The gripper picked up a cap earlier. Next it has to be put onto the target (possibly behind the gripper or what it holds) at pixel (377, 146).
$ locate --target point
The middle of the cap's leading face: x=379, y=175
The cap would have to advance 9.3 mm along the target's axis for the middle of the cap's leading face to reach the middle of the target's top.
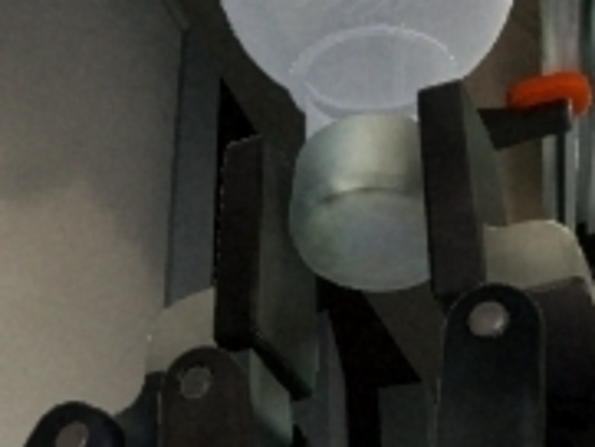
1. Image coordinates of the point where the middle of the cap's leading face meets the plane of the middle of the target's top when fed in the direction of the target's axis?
x=376, y=127

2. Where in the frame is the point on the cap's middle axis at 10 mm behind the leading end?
x=377, y=222

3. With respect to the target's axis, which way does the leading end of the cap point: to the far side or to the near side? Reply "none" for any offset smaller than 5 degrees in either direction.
far side

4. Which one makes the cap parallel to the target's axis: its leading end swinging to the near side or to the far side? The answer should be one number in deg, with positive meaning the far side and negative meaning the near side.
-13

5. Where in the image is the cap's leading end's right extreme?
x=463, y=174

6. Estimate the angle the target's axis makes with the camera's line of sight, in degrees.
57

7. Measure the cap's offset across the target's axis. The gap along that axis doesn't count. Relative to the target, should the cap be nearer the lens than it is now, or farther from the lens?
Farther

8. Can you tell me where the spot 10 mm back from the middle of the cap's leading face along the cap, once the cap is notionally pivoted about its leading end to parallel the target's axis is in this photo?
x=382, y=230

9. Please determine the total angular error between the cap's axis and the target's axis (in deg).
13
